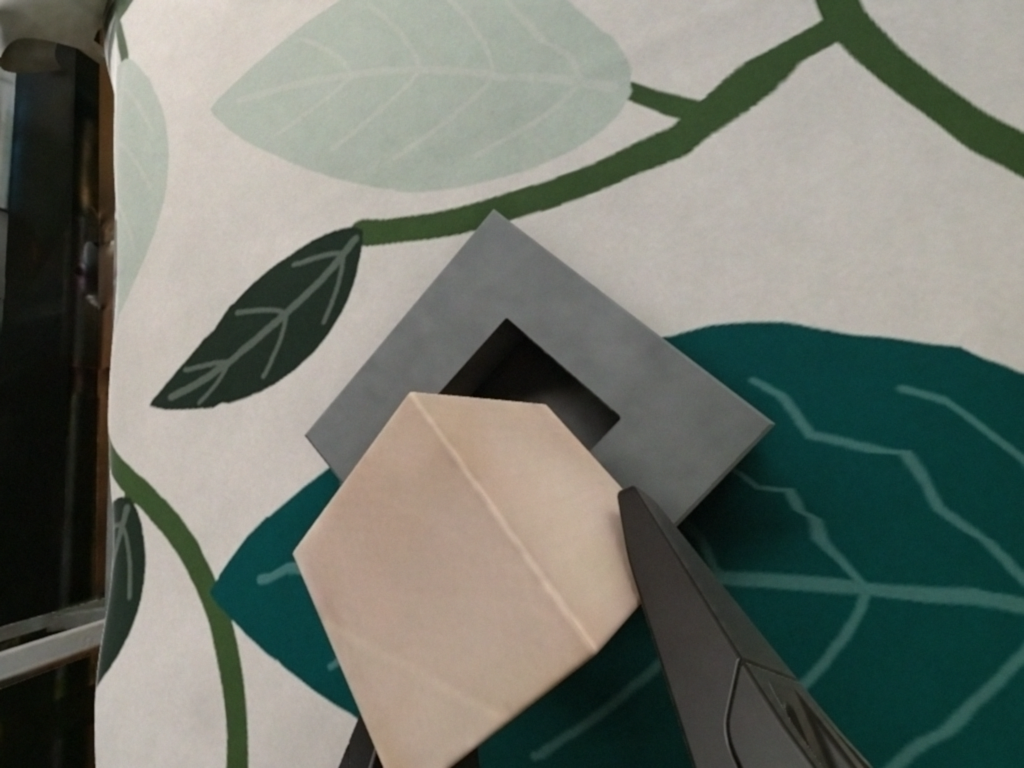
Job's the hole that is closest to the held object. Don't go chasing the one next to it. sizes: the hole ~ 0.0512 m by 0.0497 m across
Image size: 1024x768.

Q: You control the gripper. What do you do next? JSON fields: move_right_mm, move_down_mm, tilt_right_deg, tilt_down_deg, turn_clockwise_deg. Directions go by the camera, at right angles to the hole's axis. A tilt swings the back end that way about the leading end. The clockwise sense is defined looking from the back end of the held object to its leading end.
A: {"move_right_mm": -15.4, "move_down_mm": -30.9, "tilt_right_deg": 16, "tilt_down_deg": -3, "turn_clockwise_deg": -3}

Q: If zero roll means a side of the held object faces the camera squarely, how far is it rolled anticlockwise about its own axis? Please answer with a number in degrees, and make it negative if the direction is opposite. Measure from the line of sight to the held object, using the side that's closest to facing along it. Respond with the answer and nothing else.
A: 17.7
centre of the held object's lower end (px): (546, 531)
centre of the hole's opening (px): (508, 420)
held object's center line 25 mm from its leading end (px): (492, 555)
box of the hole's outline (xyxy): [411, 315, 621, 535]
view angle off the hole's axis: 17.6 degrees
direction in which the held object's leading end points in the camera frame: [0.55, 0.08, 0.83]
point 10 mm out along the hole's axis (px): (499, 418)
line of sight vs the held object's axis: 31.5 degrees
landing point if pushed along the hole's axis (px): (557, 521)
